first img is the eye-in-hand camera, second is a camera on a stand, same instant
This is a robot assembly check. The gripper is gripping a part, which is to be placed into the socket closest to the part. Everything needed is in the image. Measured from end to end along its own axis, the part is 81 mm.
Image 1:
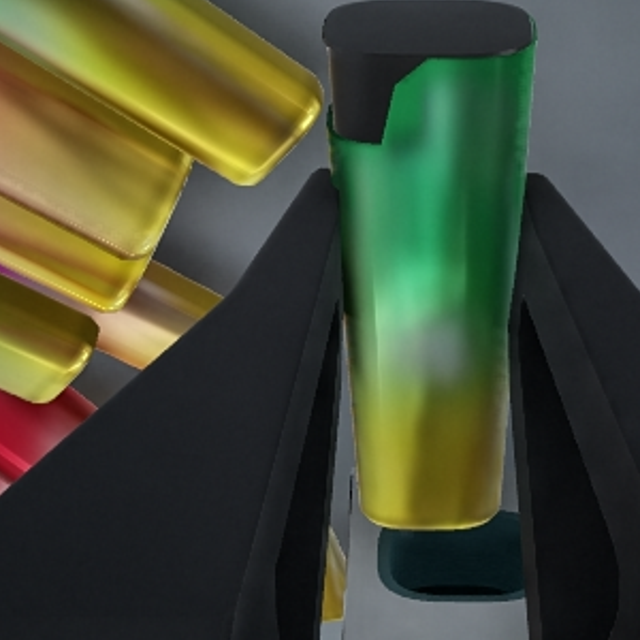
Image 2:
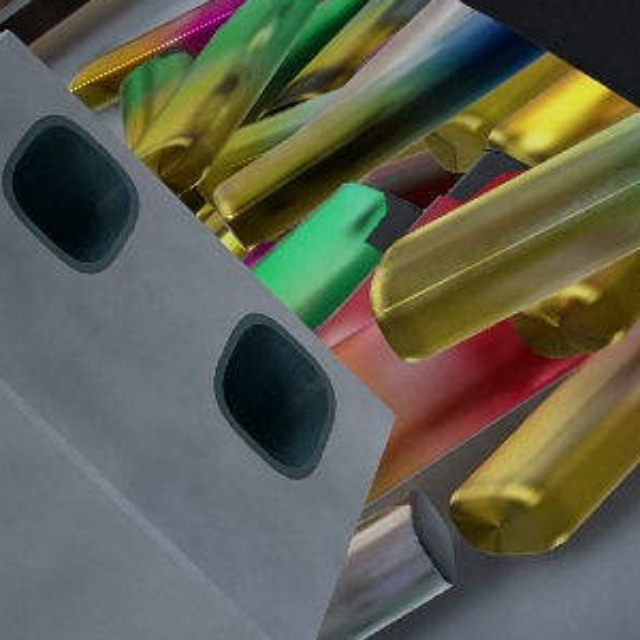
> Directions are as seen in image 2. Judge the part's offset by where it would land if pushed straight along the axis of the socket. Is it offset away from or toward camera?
Away
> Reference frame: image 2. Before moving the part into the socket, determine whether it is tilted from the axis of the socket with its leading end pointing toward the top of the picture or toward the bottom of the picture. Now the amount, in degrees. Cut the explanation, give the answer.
Up, 12°
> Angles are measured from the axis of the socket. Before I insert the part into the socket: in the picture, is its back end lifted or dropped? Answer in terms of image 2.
Dropped
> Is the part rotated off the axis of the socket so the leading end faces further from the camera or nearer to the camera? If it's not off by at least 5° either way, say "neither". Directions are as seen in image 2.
neither
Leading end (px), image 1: (430, 505)
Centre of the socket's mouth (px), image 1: (464, 554)
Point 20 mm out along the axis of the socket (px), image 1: (469, 507)
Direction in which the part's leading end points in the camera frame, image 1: [-0.01, 0.66, 0.75]
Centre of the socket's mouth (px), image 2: (276, 394)
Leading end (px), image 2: (394, 308)
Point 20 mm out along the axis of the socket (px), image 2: (405, 284)
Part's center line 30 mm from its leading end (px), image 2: (628, 184)
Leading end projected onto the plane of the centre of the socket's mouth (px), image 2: (301, 387)
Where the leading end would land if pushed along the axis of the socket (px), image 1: (429, 540)
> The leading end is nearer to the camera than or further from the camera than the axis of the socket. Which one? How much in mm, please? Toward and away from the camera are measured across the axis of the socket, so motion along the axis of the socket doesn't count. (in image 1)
Further, 2 mm
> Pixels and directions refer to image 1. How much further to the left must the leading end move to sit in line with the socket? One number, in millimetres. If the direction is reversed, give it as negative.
-6
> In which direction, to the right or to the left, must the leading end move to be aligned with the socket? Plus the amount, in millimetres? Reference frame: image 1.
Right, 6 mm
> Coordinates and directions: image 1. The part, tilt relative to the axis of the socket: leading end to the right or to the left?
Right
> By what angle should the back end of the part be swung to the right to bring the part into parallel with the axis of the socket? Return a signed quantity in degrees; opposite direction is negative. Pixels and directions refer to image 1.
2
